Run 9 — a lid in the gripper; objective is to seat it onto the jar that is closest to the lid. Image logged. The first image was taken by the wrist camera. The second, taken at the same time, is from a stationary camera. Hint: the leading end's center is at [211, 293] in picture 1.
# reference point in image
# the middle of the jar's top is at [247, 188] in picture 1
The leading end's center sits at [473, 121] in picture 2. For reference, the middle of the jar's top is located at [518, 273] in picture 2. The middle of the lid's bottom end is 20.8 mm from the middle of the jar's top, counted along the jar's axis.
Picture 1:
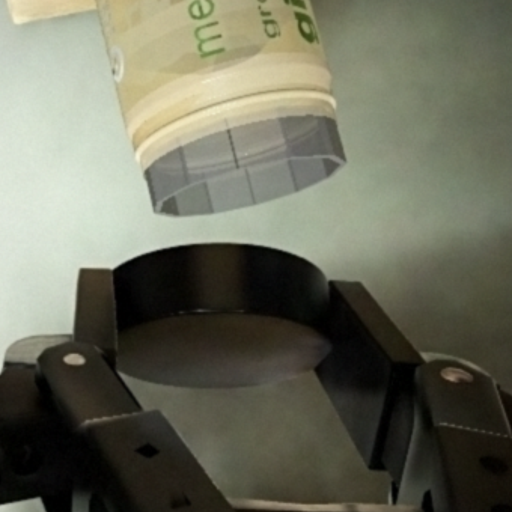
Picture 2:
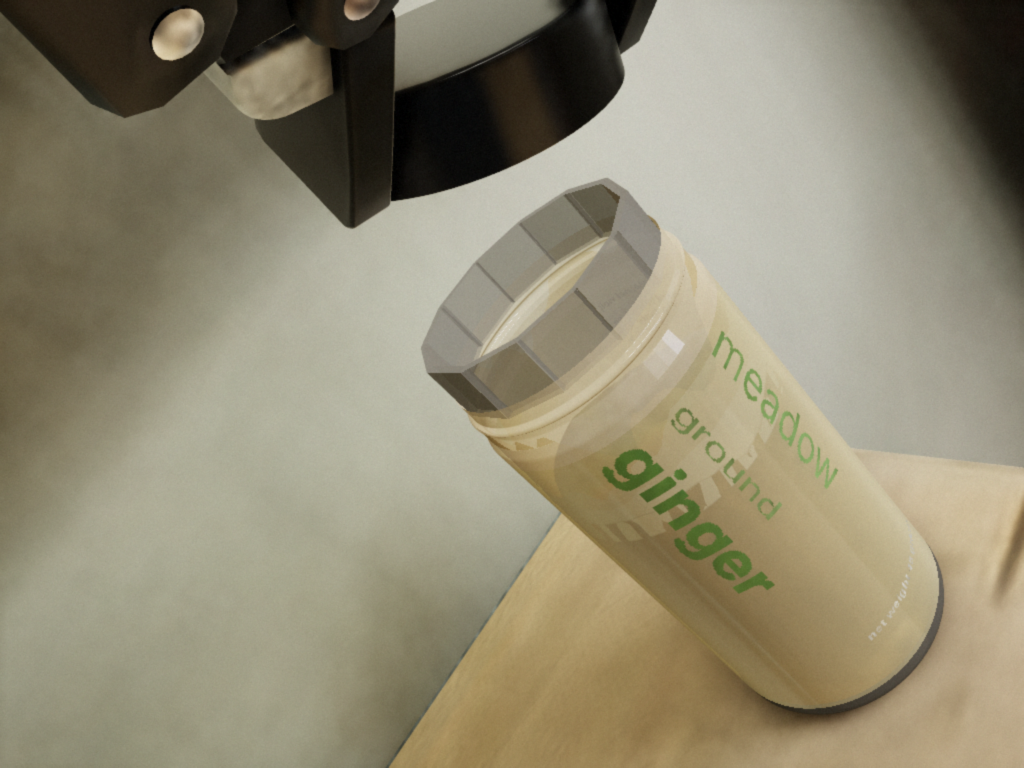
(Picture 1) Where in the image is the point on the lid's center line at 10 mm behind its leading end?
[213, 336]
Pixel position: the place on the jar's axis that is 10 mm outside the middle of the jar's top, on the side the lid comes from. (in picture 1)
[258, 232]
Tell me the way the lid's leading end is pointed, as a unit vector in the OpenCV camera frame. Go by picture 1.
[0.04, -0.89, 0.46]
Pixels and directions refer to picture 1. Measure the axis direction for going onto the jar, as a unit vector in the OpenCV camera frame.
[-0.20, -0.96, 0.19]
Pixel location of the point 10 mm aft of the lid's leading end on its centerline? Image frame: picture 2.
[449, 59]
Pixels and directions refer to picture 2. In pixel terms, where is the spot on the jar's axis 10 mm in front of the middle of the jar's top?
[476, 228]
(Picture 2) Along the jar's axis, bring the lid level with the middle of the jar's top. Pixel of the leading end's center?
[556, 217]
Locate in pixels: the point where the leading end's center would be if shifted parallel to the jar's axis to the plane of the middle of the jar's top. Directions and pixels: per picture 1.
[189, 202]
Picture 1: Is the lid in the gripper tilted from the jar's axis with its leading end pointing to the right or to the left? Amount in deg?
9° right
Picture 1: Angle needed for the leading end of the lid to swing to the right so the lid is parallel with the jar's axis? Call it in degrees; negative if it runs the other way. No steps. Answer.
-9
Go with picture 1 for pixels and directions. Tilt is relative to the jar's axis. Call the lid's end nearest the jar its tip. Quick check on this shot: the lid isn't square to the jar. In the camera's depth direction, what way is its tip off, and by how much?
Away from the camera, 19°
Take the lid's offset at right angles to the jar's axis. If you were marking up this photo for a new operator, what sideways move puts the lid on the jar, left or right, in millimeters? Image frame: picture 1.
Right, 13 mm
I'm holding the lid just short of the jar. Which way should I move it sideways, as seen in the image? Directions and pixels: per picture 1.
Right.
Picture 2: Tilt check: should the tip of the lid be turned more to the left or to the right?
right
